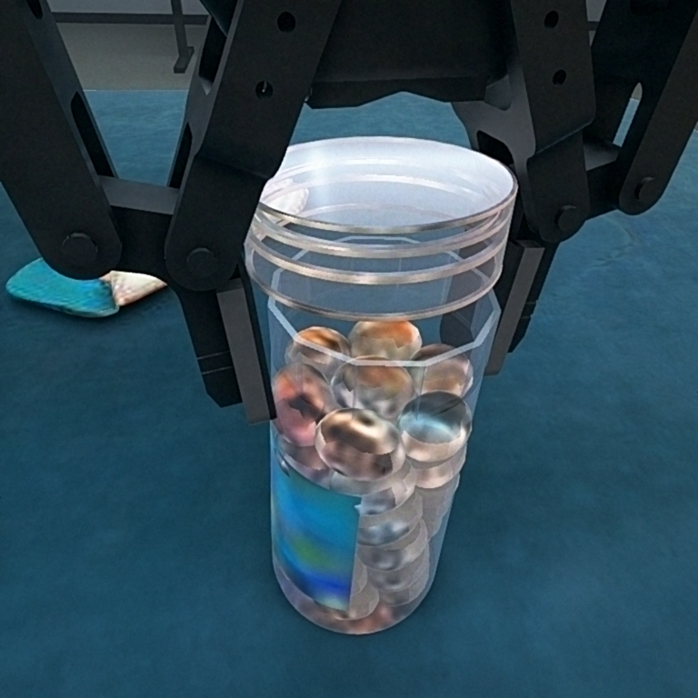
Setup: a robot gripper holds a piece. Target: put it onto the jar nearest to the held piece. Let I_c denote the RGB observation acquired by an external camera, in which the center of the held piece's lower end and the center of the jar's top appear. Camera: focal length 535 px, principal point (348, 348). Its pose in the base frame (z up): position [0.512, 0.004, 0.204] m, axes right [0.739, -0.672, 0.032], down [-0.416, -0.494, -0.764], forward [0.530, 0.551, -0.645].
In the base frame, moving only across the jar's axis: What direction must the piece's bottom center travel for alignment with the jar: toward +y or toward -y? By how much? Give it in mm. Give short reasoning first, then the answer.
Move to the right ≈ 2.9 mm, along [0.68, -0.73, 0.00]
Move away from the viewer ≈ -8.1 mm, along [0.73, 0.68, 0.00]
y: 2.9 × -0.73 + -8.1 × 0.68 = -7.6 mm
Final answer: -y, 7.6 mm
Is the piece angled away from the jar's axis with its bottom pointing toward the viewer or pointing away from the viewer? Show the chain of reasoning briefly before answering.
Bottom at (372, 254)
10 mm back along its center line: (373, 210)
If it were straight, that would be at (375, 212)
The difference has a component of 1.5 px away from the viewer
At about 2.15 px/mm, that's 1.5 / 2.15 = 0.7 mm
Its upper end leans asin(0.7 / 10) = 4° that way, so its bottom points toward the viewer
Final answer: Toward
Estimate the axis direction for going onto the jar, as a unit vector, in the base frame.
[0.00, 0.00, -1.00]
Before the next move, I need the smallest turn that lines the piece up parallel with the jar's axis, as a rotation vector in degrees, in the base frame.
[4, -1, 0]
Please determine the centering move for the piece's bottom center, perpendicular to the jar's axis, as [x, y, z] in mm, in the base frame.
[-4.0, -7.6, 0.0]
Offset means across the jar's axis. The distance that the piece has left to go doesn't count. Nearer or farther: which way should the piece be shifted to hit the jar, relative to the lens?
Nearer
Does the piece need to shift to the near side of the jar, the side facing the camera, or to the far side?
near
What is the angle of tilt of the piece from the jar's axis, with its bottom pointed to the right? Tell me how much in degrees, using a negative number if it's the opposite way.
+2
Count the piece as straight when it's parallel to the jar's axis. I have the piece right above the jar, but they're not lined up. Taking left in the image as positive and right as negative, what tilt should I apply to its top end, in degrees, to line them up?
-2°
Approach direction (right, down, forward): [-0.03, 0.76, 0.64]
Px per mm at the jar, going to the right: 4.7
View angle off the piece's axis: 64°
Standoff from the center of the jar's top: 3.9 mm
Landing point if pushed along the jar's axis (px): (371, 269)
